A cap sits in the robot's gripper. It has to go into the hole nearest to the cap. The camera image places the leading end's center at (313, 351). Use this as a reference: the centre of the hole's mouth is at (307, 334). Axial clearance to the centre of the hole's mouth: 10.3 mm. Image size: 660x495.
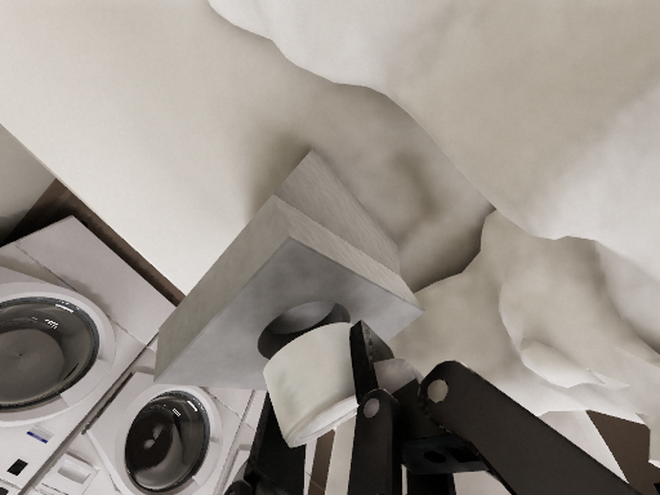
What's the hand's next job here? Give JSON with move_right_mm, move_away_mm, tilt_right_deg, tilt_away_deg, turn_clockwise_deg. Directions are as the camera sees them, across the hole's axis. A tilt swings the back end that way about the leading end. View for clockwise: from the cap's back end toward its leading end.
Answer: {"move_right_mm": -0.2, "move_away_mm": 2.0, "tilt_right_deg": -4, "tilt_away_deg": -8, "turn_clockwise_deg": 0}
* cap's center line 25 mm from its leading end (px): (338, 409)
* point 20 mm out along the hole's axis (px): (320, 373)
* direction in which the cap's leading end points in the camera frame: [-0.42, -0.69, 0.59]
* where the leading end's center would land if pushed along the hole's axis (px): (306, 331)
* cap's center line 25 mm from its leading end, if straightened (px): (333, 409)
